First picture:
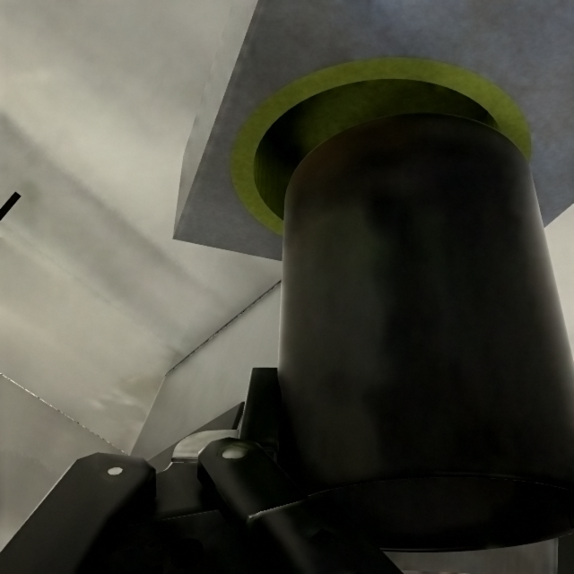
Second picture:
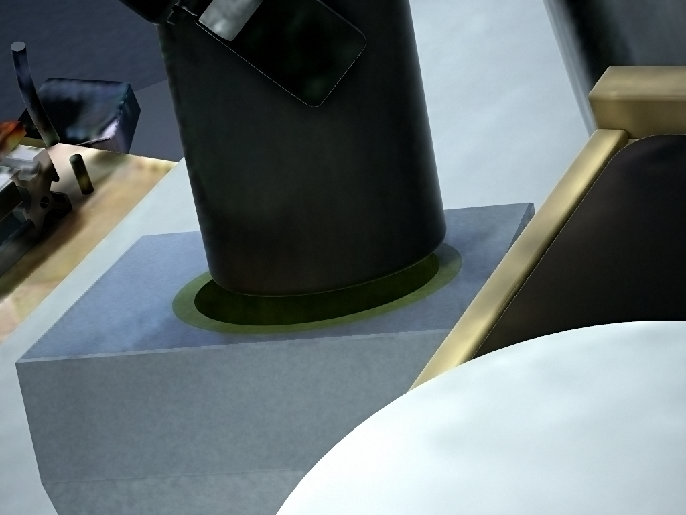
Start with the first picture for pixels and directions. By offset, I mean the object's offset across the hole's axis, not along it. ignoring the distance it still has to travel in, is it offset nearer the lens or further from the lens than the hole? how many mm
further from the lens, 6.0 mm

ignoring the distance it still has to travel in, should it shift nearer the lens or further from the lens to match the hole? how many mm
nearer the lens, 6.0 mm

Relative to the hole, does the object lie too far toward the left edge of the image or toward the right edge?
It lies too far toward the right edge.

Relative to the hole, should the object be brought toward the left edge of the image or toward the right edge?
It should be brought toward the left edge.
